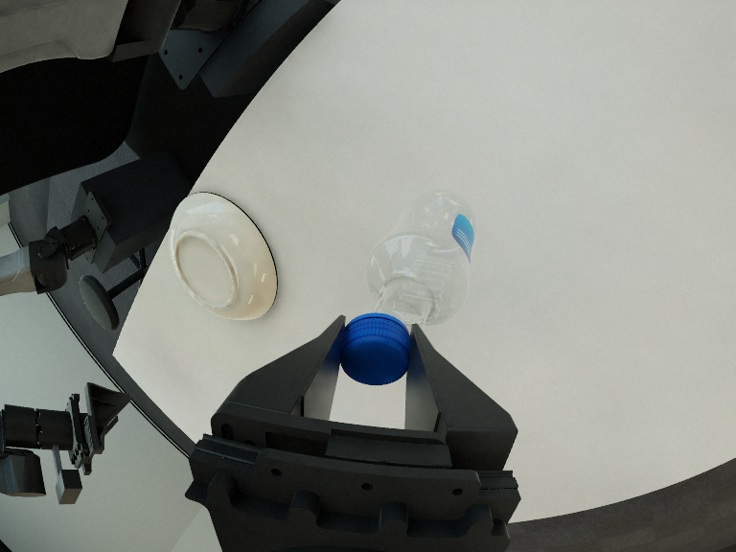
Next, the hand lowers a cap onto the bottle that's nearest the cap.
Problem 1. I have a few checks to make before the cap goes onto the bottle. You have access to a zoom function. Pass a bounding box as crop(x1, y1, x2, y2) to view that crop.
crop(320, 250, 470, 400)
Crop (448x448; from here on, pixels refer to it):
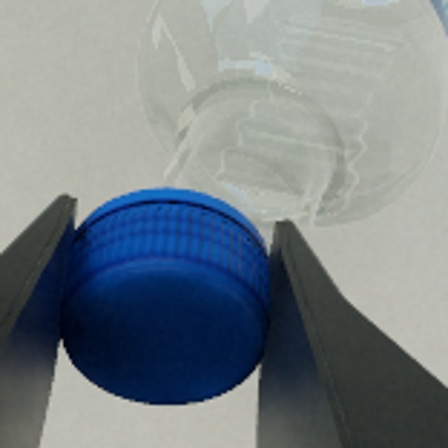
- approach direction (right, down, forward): [0.34, -0.49, 0.80]
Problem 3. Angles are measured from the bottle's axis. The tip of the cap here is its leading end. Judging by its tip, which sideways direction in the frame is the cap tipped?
Left
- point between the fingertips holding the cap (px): (178, 244)
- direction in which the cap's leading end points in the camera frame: [0.06, -0.52, 0.85]
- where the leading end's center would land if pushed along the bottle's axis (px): (202, 201)
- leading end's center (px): (168, 267)
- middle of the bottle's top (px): (233, 209)
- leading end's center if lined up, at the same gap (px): (201, 276)
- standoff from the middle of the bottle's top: 18.0 mm
